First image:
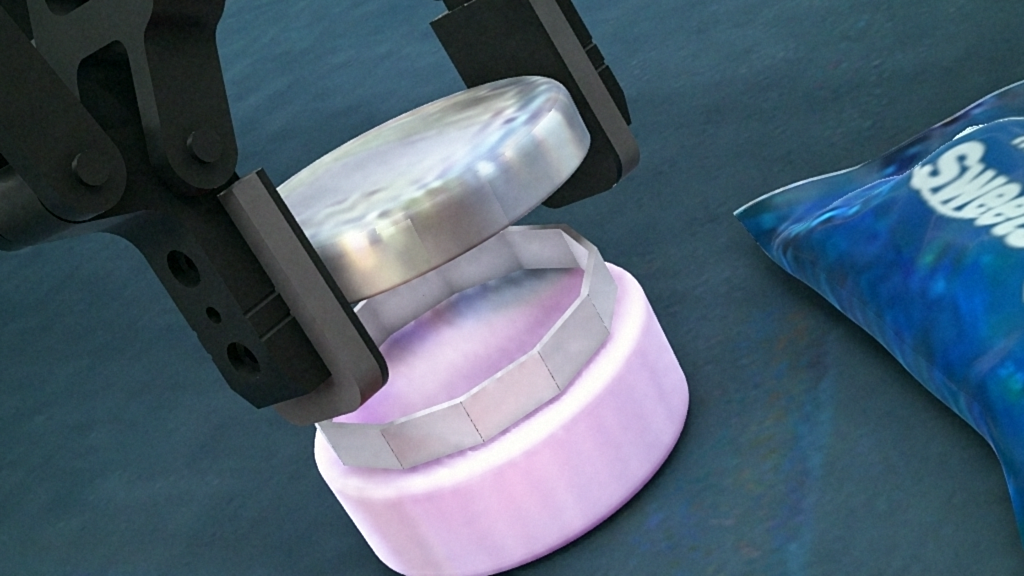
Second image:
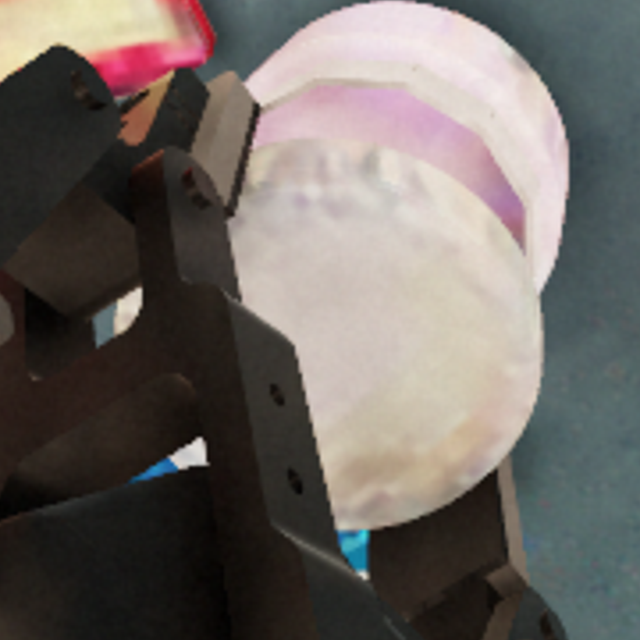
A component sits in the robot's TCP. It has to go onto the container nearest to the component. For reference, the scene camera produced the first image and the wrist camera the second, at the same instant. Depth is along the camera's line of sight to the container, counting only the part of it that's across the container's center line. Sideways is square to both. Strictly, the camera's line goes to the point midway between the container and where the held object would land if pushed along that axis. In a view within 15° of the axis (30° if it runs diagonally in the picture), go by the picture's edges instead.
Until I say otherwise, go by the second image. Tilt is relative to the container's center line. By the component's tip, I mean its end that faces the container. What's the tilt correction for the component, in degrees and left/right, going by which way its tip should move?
9° right

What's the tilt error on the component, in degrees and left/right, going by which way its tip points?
9° left

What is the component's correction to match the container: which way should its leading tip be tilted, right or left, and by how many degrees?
Right, 9 degrees

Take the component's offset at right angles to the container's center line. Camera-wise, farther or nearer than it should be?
Farther

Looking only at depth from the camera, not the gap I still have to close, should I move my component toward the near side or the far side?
Toward the near side.

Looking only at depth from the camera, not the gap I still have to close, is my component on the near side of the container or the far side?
It's on the far side.
